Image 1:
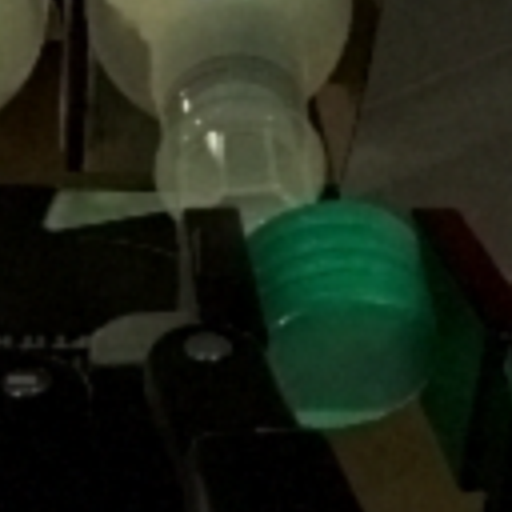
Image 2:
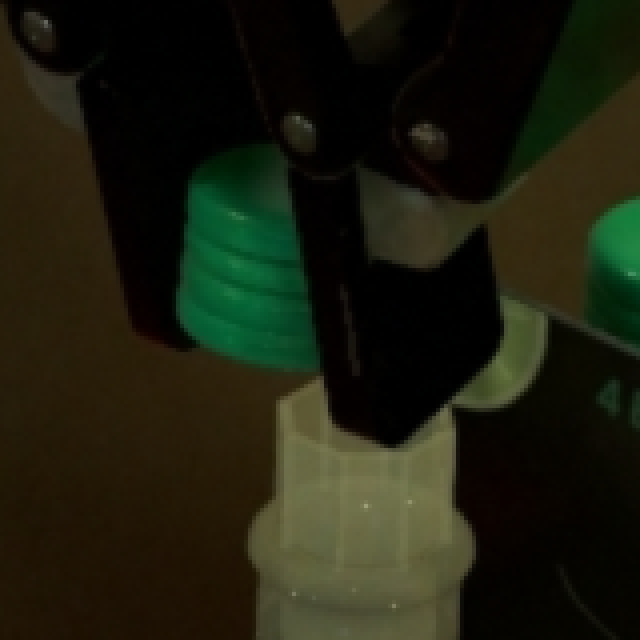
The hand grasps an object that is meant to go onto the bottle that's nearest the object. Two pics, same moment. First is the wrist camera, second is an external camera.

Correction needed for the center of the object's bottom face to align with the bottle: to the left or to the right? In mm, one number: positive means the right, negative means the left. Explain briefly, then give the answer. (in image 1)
Leading end at (324, 267), bottle at (249, 241)
Gap along the axis ≈ 8.5 mm
Pushed straight on, it lands at (317, 228)
Its miss has a component of 69.5 px to the right
Scale that way ≈ 7.29 px/mm
Offset = 69.5 / 7.29 = 9.5 mm
So: -9.5
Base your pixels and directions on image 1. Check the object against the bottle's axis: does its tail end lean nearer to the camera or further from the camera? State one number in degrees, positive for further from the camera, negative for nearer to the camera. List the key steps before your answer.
Leading end at (324, 267)
10 mm back along its center line: (334, 324)
If it were straight, that would be at (334, 318)
The difference has a component of 6.0 px further from the camera
At about 5.78 px/mm, that's 6.0 / 5.78 = 1.0 mm
Its tail end leans asin(1.0 / 10) = 6° that way, so its leading end points nearer to the camera
So: 6
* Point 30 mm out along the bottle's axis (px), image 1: (267, 398)
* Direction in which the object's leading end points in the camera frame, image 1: [-0.02, -0.67, 0.74]
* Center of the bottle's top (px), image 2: (366, 416)
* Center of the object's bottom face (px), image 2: (292, 327)
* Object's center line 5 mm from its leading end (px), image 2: (296, 286)
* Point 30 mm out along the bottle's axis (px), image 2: (376, 172)
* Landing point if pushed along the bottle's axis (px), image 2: (290, 395)
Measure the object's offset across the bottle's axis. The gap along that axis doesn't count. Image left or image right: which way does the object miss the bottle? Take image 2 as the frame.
Image left
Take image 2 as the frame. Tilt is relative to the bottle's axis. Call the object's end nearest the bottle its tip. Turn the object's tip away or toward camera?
away
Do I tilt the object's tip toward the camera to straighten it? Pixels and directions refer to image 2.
No.
